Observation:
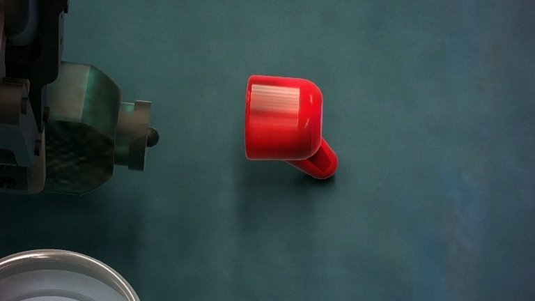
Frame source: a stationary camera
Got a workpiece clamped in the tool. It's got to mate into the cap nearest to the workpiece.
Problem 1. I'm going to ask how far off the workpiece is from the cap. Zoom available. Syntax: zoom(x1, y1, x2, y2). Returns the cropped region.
zoom(30, 10, 310, 290)
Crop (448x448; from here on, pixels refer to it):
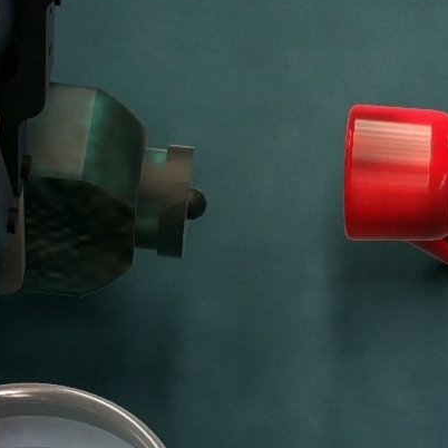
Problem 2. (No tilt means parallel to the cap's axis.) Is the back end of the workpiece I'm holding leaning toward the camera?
Yes.
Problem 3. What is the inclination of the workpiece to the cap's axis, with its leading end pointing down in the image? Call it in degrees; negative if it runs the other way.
4
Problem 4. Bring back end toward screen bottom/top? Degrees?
Toward screen bottom, 4°
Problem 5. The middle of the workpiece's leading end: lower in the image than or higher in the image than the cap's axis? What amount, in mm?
Lower, 8.1 mm
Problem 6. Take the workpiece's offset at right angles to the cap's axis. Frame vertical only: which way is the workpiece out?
Toward the bottom
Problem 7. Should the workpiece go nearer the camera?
No
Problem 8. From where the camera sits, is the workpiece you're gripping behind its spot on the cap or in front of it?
In front
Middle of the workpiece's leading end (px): (207, 205)
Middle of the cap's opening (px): (348, 172)
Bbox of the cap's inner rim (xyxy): [343, 114, 352, 230]
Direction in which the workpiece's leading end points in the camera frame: [0.99, 0.11, 0.01]
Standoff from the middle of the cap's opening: 27.7 mm
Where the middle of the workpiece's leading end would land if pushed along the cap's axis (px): (341, 211)
